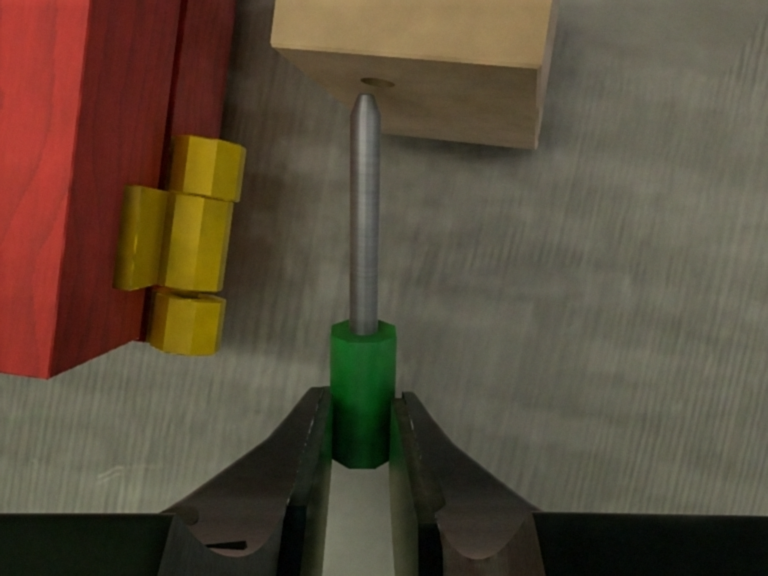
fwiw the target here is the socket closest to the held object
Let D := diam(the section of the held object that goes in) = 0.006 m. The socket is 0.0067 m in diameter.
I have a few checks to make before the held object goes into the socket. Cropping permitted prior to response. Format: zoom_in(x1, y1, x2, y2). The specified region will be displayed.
zoom_in(270, 10, 480, 220)
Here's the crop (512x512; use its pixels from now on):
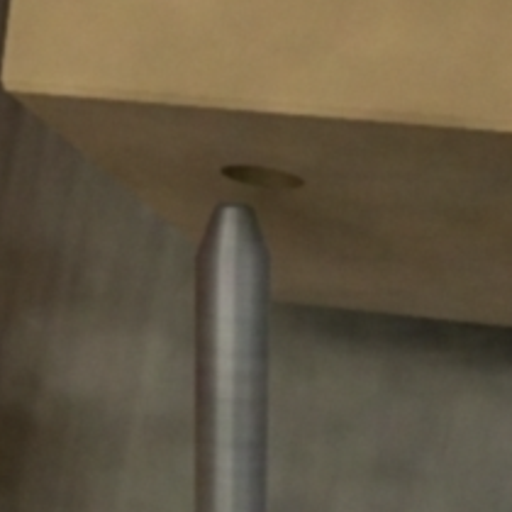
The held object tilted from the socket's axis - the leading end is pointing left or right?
Left
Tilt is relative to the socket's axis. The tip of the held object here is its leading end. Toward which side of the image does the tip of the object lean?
Left
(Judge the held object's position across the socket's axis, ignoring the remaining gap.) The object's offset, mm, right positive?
-1.9 mm
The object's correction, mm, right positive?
1.9 mm
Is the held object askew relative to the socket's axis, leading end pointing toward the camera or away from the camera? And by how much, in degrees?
Toward, 13 deg
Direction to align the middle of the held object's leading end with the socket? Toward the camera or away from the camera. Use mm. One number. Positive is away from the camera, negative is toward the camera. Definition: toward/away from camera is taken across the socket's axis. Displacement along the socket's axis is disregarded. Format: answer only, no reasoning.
+0.6
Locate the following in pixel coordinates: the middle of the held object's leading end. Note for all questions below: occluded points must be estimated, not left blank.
[233, 203]
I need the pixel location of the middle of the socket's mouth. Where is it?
[262, 177]
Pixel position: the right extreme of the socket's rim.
[304, 183]
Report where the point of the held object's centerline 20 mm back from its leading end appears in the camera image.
[231, 458]
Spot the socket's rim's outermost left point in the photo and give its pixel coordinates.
[220, 170]
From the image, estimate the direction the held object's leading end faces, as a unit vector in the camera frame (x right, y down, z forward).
[0.02, -0.95, -0.31]
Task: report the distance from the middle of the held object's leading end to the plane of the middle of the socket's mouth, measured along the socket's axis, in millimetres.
2.4 mm
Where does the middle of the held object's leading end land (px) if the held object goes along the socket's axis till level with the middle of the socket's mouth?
[238, 171]
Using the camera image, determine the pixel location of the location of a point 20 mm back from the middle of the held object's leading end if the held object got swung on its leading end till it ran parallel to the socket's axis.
[199, 459]
